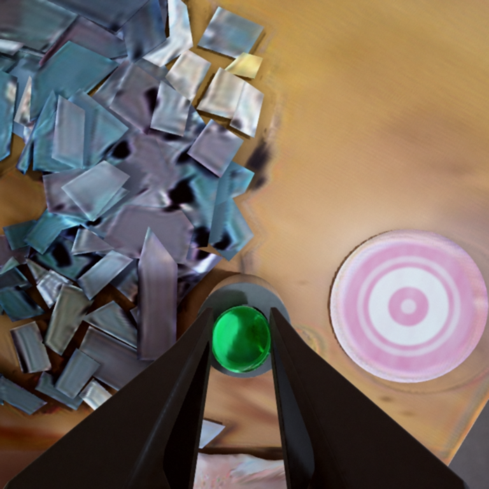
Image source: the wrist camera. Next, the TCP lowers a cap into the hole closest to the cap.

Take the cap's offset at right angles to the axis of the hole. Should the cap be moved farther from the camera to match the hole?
Yes
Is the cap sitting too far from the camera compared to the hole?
No
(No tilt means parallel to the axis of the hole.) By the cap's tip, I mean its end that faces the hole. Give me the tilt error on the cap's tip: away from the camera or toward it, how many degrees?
Away from the camera, 15°
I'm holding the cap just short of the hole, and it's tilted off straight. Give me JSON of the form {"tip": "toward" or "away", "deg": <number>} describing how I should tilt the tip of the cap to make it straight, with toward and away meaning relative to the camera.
{"tip": "toward", "deg": 15}
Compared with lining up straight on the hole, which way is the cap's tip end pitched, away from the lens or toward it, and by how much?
Away from the lens, 15°
